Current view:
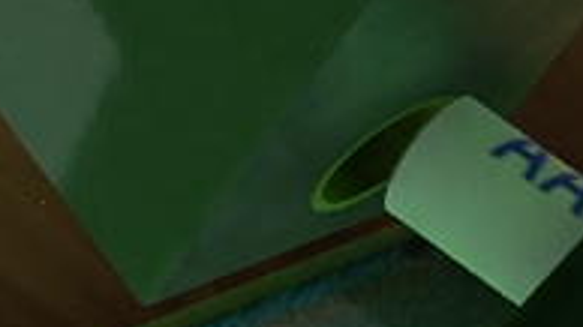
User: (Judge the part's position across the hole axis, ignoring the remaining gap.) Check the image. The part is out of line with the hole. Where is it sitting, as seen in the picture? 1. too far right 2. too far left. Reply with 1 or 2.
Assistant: 1

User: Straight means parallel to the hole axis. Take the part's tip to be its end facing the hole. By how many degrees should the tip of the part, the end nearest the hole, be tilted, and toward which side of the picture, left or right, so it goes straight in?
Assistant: 16.4° to the right

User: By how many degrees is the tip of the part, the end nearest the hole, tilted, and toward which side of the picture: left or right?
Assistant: 16.4° to the left

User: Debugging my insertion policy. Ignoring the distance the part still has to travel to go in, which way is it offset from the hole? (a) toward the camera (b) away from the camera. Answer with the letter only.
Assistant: a

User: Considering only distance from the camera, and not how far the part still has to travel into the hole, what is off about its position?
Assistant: It is too close to the camera
